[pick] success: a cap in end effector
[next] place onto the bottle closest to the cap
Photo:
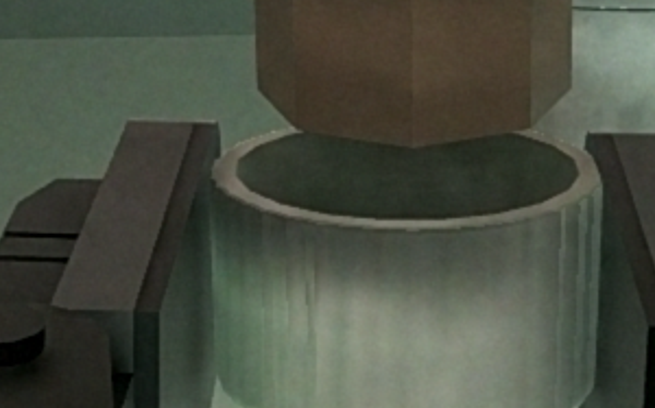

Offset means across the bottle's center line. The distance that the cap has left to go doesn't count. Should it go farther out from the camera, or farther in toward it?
Farther out from the camera, 6.7 mm.
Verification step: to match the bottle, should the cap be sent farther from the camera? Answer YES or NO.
YES
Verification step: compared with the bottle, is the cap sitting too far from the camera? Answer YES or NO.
NO
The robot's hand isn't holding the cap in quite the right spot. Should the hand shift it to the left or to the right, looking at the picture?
It should shift it to the right.
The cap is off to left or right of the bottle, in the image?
Left
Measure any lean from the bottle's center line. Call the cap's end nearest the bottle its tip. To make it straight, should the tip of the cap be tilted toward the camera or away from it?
The tip should be tilted 6° toward the camera.
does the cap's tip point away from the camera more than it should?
yes
